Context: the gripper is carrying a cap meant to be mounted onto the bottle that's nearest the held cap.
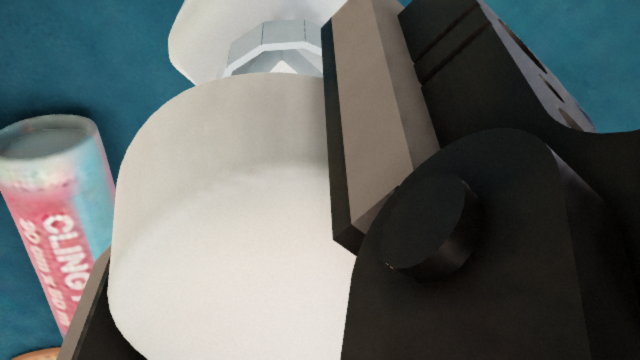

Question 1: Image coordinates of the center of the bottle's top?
(290, 114)
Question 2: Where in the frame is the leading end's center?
(275, 201)
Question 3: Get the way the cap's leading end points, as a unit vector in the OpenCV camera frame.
[-0.14, -0.68, 0.72]
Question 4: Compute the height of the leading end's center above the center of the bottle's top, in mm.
56.4
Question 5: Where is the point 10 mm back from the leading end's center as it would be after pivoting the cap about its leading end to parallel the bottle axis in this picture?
(273, 262)
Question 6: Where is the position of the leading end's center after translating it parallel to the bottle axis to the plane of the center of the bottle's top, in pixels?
(281, 12)
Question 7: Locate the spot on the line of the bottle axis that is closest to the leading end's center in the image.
(289, 328)
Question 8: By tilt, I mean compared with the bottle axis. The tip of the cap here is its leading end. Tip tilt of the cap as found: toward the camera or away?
As found, the tip is tilted 7° toward the camera.
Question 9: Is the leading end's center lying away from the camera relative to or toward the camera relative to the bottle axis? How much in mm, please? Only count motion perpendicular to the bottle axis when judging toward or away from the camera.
21.8 mm toward
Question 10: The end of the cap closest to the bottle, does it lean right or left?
It leans left.
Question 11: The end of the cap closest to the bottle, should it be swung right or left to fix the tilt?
It should be swung right.
